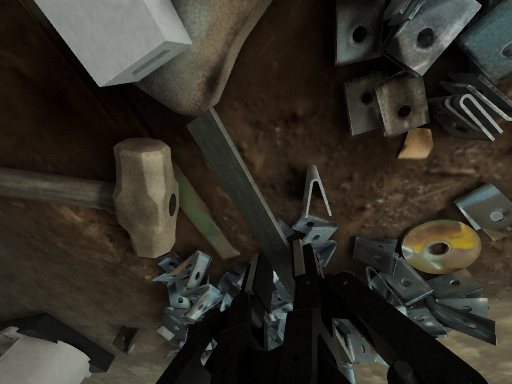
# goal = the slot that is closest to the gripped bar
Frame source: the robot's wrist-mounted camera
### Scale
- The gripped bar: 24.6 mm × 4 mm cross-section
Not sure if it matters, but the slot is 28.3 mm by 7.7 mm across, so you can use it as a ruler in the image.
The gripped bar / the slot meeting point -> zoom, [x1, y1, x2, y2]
[40, 0, 300, 260]
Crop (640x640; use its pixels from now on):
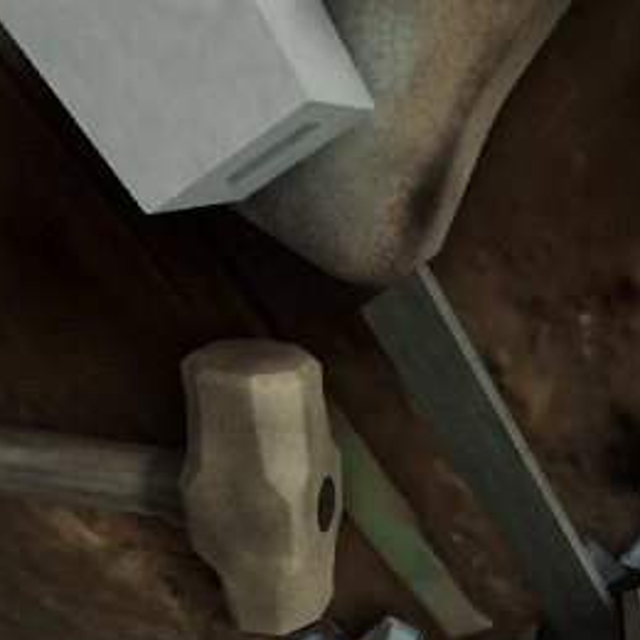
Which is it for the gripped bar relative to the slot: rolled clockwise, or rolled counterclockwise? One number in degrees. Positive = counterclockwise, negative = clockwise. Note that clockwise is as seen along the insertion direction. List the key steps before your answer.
Across its leading end, its midline runs from (363, 307) to (421, 264)
Matched to the slot, that would run from (353, 310) to (430, 261)
So it's rolled about 20° counterclockwise
Final answer: 20
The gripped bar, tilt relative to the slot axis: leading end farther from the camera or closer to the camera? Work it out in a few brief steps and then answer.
If it were straight, the gripped bar would be seen about 92° from end-on
It's seen about 82° from end-on
Its rear end leans 92 - 82 = 10° closer to the camera, so its leading end points farther from the camera
Final answer: Farther
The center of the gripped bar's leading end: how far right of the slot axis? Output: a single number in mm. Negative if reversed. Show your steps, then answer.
Leading end at (391, 287), slot at (264, 157)
Gap along the axis ≈ 34.9 mm
Pushed straight in, it lands at (302, 135)
Its miss has a component of 44.0 px right
Scale that way ≈ 4.61 px/mm
Offset = 44.0 / 4.61 = 9.5 mm
Final answer: 9.5
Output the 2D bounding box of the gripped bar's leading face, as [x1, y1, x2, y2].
[358, 262, 427, 309]
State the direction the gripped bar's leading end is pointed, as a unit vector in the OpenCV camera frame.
[-0.47, -0.84, -0.28]
